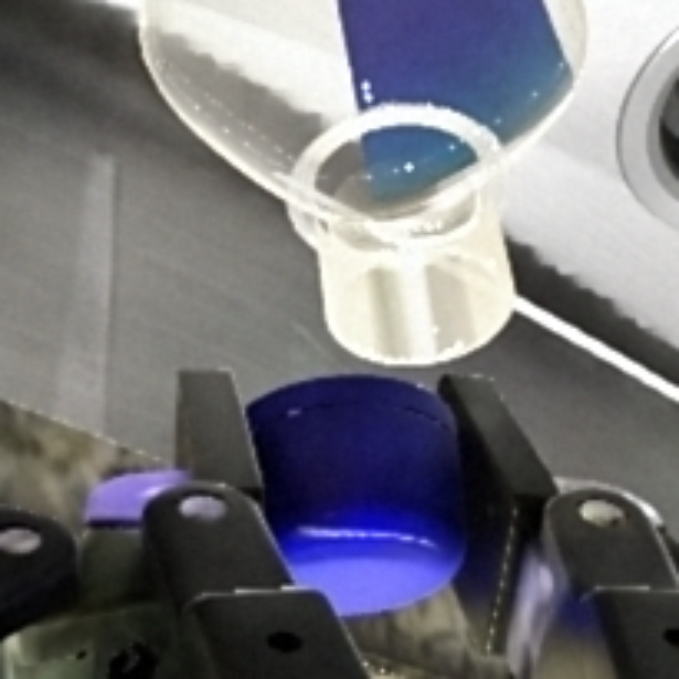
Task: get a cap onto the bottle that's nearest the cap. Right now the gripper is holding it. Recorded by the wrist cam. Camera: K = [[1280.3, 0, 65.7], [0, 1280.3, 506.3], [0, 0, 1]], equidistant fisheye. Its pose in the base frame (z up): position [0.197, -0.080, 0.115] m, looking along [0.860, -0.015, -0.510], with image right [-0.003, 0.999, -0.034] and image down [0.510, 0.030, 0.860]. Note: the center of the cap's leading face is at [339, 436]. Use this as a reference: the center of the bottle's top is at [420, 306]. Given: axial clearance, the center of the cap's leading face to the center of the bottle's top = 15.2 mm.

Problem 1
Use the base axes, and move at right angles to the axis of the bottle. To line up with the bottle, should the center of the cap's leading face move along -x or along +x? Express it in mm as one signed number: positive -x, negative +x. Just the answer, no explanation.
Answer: 8.4
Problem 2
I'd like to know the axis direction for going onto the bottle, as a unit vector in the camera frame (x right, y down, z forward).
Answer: [0.03, -0.86, 0.51]
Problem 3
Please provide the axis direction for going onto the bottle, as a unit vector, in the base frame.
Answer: [0.00, 0.00, -1.00]
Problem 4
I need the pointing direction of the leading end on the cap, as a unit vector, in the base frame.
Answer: [-0.07, -0.01, -1.00]
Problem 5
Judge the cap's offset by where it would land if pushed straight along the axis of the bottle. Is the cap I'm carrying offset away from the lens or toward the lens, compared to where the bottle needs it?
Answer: It's offset away from the lens.
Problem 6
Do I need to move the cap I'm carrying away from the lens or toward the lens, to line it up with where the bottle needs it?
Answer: I need to move it toward the lens.
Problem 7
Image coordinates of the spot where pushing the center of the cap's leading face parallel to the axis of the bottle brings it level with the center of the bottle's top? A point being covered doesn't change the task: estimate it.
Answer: [330, 342]
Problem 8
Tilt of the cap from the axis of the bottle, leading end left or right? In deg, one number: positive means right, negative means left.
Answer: 0.4
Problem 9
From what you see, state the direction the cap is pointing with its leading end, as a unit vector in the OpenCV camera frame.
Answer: [0.02, -0.89, 0.45]
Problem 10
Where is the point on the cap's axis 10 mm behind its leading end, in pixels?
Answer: [346, 505]
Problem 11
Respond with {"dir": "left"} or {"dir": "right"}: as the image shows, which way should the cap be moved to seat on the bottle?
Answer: {"dir": "right"}
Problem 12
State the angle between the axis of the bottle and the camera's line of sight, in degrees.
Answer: 51.3 degrees
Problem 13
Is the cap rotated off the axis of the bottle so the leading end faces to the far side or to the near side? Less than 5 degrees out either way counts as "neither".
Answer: neither
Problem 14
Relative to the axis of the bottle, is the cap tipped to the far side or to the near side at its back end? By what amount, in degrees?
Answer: Far side, 4.0 degrees
